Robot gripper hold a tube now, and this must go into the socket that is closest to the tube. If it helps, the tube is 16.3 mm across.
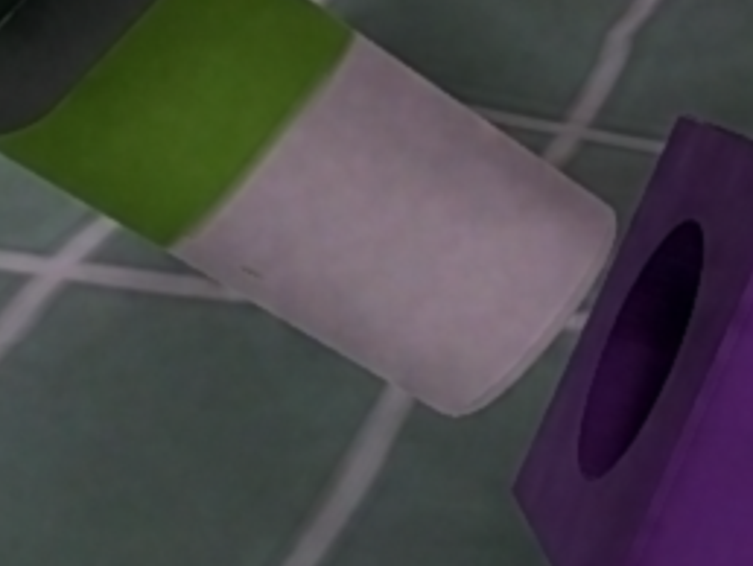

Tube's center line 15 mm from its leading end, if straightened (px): [285, 229]
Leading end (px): [537, 313]

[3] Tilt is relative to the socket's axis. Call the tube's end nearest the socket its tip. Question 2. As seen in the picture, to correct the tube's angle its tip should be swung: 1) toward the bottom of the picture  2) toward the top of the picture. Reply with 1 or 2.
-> 2

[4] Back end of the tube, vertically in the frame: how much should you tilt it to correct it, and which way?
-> 14.3°, down
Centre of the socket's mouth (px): [639, 347]
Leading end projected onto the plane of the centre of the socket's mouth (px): [639, 348]

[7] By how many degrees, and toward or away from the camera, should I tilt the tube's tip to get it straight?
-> 2.6 degrees, toward the camera.

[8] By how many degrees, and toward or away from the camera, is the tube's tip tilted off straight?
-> 2.6 degrees, away from the camera.
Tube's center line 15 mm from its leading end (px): [320, 175]
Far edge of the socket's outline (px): [607, 337]
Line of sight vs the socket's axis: 76.1°
